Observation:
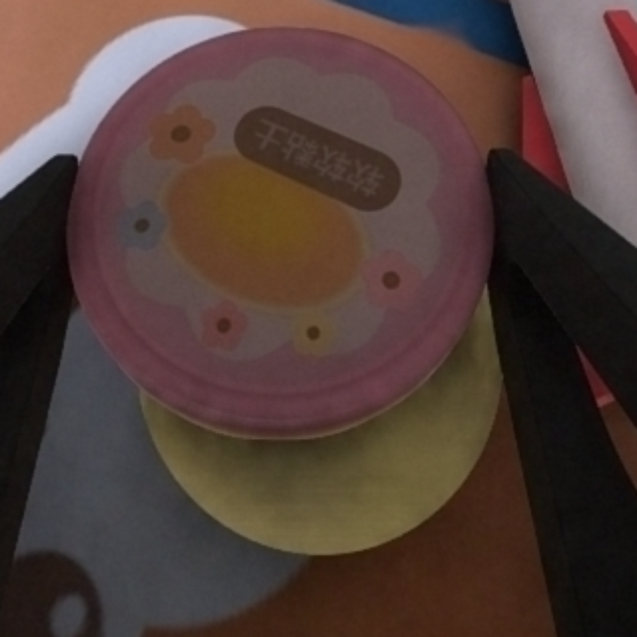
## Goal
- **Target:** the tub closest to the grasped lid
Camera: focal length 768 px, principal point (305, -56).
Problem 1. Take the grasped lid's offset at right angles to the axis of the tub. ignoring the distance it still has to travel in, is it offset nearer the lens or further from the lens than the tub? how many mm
further from the lens, 11.7 mm
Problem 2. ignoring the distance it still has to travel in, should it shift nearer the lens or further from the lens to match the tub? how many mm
nearer the lens, 11.7 mm
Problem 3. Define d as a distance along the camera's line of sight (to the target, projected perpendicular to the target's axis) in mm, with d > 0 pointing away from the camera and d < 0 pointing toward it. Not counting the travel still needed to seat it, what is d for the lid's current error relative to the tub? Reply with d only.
11.7
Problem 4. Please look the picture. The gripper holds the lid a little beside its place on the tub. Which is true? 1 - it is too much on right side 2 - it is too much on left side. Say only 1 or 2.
2
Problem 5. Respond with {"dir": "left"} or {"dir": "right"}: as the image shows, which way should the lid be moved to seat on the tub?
{"dir": "right"}
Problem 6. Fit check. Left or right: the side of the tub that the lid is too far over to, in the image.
Left
